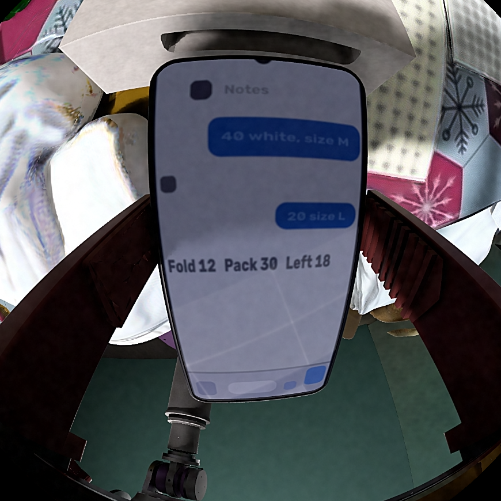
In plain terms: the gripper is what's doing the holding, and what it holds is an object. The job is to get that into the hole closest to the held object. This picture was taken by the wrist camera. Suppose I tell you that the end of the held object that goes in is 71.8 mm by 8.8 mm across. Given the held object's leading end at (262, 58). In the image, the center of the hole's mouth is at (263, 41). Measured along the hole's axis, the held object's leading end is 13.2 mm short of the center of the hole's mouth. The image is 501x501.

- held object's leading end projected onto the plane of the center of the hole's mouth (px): (262, 33)

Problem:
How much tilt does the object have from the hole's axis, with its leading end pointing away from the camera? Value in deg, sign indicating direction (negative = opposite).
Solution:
-11

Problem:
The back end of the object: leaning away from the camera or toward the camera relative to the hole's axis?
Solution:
away
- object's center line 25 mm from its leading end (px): (262, 128)

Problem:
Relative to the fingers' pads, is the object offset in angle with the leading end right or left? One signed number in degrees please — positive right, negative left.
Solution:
1
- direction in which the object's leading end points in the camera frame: [0.00, -0.96, -0.28]
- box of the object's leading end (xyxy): [164, 57, 355, 75]
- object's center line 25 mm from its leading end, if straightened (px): (262, 123)

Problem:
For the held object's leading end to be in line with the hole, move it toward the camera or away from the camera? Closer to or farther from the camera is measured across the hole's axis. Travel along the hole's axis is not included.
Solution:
away

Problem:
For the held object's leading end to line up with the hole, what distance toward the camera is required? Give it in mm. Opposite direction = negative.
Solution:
-4.9
